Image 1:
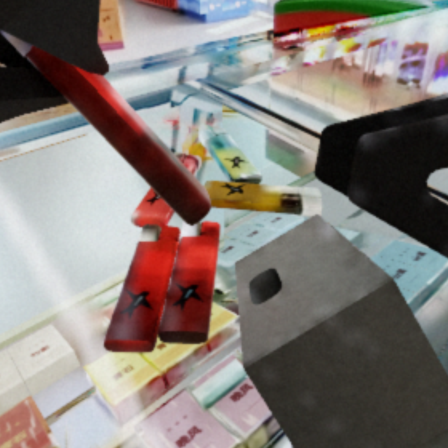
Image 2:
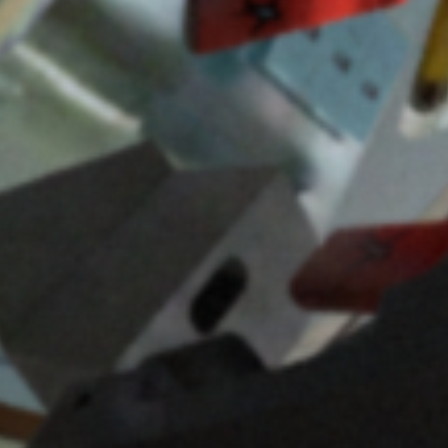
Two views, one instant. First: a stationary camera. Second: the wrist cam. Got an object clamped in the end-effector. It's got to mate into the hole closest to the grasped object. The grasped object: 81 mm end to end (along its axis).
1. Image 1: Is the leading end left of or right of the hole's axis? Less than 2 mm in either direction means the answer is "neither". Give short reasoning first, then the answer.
Leading end at (200, 209), hole at (264, 285)
Gap along the axis ≈ 31.2 mm
Pushed straight in, it lands at (249, 288)
Its miss has a component of 14.9 px left
Scale that way ≈ 3.07 px/mm
Offset = 14.9 / 3.07 = 4.9 mm
Answer: left

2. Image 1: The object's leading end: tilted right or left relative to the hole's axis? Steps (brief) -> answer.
Leading end at (200, 209)
50 mm back along its center line: (87, 88)
If it were straight, that would be at (116, 73)
The difference has a component of 31.3 px left
At about 3.38 px/mm, that's 31.3 / 3.38 = 9.3 mm
Its back end leans asin(9.3 / 50) = 11° that way, so its leading end points right
Answer: right

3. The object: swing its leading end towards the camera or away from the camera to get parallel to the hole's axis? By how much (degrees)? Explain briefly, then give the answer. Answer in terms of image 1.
If it were straight, the object would be seen about 83° from end-on
It's seen about 75° from end-on
Its back end leans 83 - 75 = 8° towards the camera, so its leading end points away from the camera
Answer: 8 degrees towards

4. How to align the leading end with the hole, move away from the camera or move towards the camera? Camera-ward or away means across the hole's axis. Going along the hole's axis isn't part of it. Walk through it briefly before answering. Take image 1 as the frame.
Image 1: leading end at (200, 209), hole at (264, 285)
Image 2: leading end at (320, 268), hole at (219, 294)
Let g be the gap along the axis, d the offset away from image 1's camera, and s the offset to the right in image 1
s ≈ -4.9 mm
In image 1 it looks 31.1 mm out along the axis: 0.94 g + 0.34 d + 0.01 s = 31.1
In image 2 it looks -7.2 mm across the axis (down is positive): -0.78 d + 0.63 s = -7.2
Solving: g = 31.2 mm, d = 5.3 mm
Answer: towards
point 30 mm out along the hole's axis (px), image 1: (216, 206)
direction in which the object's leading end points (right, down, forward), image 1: [0.62, 0.73, 0.29]
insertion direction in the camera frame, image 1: [0.50, 0.85, 0.12]
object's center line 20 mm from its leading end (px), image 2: (381, 268)
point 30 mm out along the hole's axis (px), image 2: (316, 300)
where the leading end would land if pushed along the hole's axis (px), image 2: (219, 265)

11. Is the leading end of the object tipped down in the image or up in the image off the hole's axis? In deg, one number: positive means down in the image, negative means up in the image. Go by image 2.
0

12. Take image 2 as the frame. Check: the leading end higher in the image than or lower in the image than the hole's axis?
higher

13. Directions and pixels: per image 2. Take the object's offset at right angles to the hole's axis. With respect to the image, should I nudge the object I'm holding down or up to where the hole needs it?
down

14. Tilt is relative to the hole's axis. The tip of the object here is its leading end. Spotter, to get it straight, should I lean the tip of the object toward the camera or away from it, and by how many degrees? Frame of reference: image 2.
Toward the camera, 14°

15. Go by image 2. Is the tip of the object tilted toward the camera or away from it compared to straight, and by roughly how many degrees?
Away from the camera, 14°
